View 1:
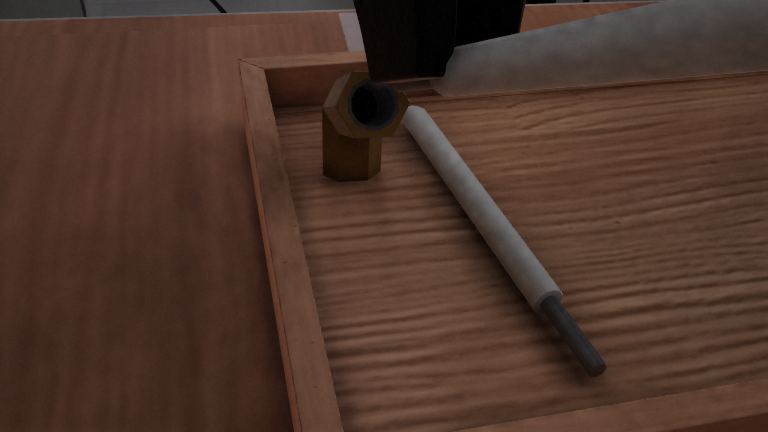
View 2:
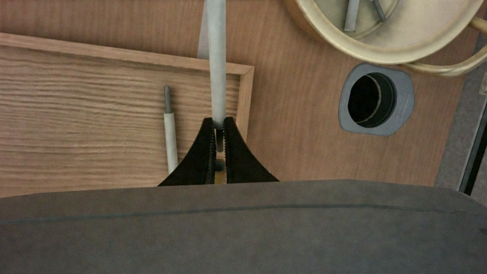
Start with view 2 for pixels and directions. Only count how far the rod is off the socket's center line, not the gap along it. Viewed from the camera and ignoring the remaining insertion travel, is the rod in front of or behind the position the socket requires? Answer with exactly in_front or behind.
in_front
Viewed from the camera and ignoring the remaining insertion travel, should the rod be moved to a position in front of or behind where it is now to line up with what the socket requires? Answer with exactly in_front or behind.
behind
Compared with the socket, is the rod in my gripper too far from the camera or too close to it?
It's too close to the camera.
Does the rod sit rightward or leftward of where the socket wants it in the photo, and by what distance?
Leftward, 1.7 mm
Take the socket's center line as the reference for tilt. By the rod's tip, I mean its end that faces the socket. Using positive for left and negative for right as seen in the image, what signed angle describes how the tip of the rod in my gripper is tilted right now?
-12°
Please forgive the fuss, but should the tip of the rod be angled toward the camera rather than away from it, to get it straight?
Yes
